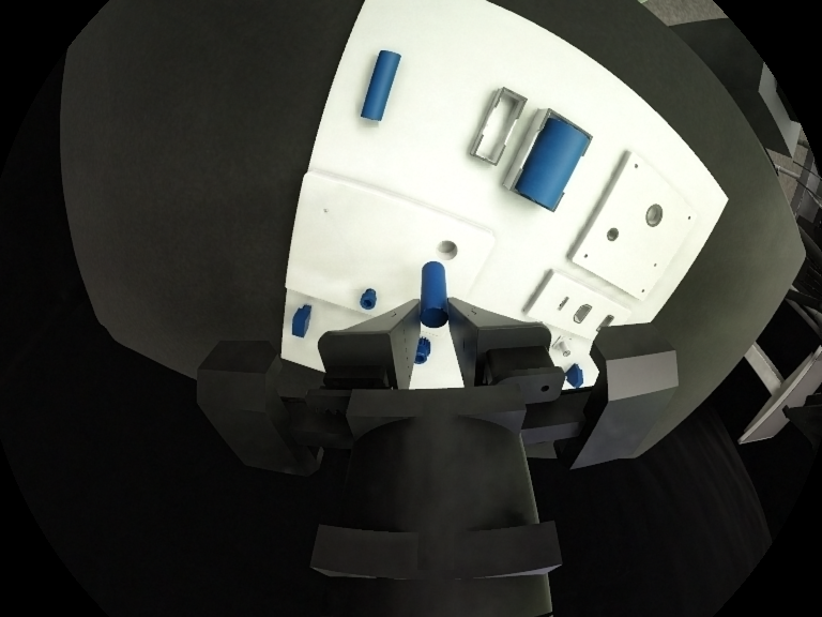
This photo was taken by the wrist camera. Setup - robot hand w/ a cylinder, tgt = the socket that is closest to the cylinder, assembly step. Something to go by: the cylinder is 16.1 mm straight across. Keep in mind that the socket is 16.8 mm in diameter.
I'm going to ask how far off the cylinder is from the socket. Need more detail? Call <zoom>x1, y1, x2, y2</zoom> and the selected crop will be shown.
<zoom>380, 210, 490, 320</zoom>
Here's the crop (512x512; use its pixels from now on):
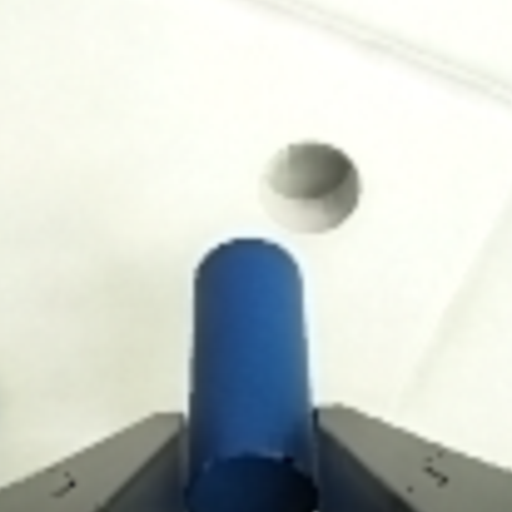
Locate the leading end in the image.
(248, 282)
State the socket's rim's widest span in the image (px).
103 px
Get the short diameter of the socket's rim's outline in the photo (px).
92 px
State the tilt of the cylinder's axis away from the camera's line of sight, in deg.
32°
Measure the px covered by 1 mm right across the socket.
6.1
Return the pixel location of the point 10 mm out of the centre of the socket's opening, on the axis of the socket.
(313, 215)
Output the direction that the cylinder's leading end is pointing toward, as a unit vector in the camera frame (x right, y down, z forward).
[0.05, -0.64, 0.77]
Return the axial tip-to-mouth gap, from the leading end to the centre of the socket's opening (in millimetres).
26.4 mm
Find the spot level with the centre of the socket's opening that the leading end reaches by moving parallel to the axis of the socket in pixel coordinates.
(245, 206)
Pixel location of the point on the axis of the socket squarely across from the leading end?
(319, 263)
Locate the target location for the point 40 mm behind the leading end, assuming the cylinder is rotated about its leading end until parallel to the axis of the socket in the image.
(254, 436)
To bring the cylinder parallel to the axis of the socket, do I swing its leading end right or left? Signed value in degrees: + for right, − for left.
-1
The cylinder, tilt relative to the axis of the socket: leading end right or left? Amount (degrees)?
Right, 1°
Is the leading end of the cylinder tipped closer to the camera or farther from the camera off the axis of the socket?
Closer
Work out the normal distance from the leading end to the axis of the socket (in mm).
10.9 mm
